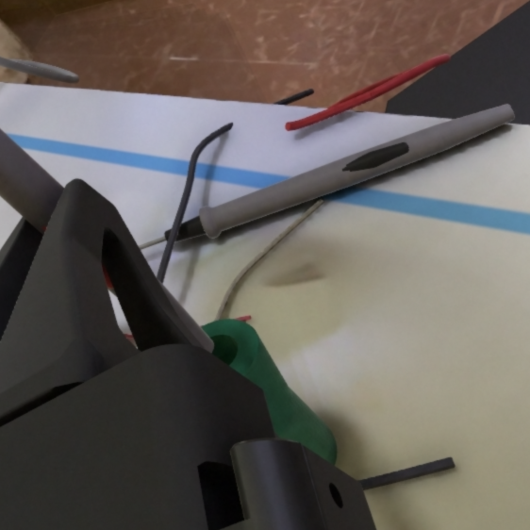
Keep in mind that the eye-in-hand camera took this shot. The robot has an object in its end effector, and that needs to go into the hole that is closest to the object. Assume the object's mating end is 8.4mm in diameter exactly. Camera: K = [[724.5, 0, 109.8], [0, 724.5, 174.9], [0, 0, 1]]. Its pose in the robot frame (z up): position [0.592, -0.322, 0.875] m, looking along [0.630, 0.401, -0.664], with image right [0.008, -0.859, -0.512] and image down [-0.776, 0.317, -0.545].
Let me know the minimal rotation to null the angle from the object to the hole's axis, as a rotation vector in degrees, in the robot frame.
[9, 7, -3]
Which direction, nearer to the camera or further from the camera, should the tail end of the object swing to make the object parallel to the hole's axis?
further
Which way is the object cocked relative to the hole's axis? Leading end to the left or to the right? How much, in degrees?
12° right
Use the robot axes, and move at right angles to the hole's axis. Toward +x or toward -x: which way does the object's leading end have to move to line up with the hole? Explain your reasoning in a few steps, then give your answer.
Move to the right ≈ 1.3 mm, along [0.44, -0.89, -0.15]
Move further from the camera ≈ 5.2 mm, along [0.84, 0.46, -0.29]
x: 1.3 × 0.44 + 5.2 × 0.84 = 4.9 mm
Answer: +x
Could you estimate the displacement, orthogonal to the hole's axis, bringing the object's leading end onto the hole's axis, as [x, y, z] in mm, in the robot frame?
[4.9, 1.2, -1.7]
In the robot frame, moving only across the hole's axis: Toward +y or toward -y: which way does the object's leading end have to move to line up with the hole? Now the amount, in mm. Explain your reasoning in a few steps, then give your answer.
Move to the right ≈ 1.3 mm, along [0.44, -0.89, -0.15]
Move further from the camera ≈ 5.2 mm, along [0.84, 0.46, -0.29]
y: 1.3 × -0.89 + 5.2 × 0.46 = 1.2 mm
Answer: 1.2 mm +y
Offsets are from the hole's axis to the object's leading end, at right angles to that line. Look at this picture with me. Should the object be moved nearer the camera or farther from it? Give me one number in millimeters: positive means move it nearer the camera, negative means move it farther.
-5.2 mm
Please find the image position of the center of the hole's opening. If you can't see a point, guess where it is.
(214, 354)
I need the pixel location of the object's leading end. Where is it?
(205, 349)
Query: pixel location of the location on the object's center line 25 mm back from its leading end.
(148, 297)
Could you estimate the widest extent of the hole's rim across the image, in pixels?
51
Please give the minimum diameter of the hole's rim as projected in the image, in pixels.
35
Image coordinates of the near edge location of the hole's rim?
(224, 369)
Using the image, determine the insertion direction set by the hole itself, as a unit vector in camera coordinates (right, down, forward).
[0.48, 0.77, 0.43]
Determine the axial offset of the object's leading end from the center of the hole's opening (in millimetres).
7.4
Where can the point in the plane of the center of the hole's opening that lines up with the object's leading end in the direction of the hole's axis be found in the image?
(217, 368)
